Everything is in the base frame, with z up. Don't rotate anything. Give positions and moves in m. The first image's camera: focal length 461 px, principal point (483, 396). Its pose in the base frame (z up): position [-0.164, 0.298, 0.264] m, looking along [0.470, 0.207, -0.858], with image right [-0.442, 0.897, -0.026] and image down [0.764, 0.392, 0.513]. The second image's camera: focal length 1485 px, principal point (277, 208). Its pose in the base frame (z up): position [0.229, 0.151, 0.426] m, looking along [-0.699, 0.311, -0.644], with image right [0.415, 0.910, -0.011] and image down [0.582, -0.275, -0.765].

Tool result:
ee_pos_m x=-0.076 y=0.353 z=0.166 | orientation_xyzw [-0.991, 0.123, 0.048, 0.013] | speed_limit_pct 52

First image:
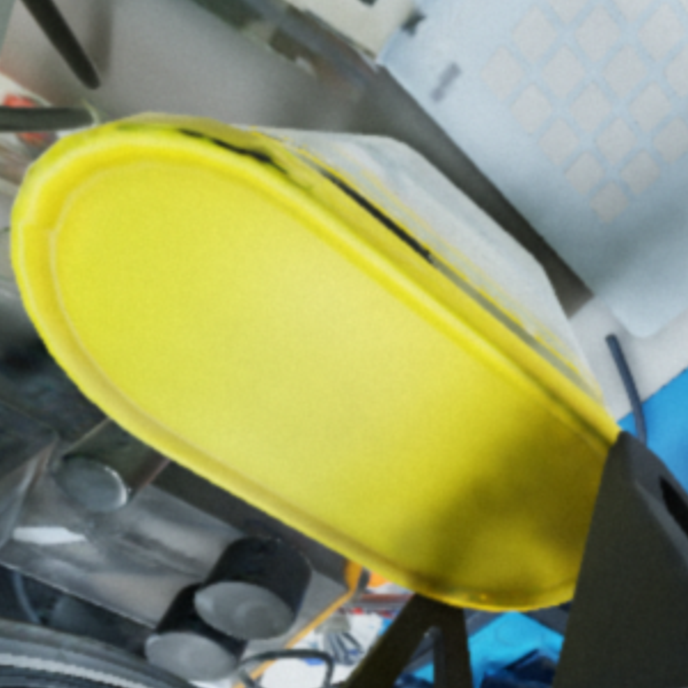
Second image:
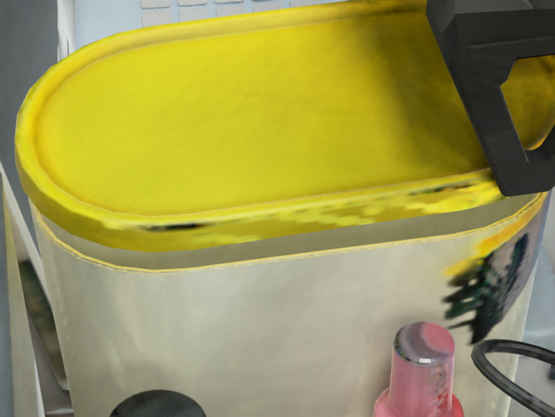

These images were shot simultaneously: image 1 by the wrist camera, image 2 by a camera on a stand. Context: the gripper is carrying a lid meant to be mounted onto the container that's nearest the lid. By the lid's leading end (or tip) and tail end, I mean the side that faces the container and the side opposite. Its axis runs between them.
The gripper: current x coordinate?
-0.076
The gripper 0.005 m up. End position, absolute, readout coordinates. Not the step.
x=-0.076 y=0.353 z=0.171
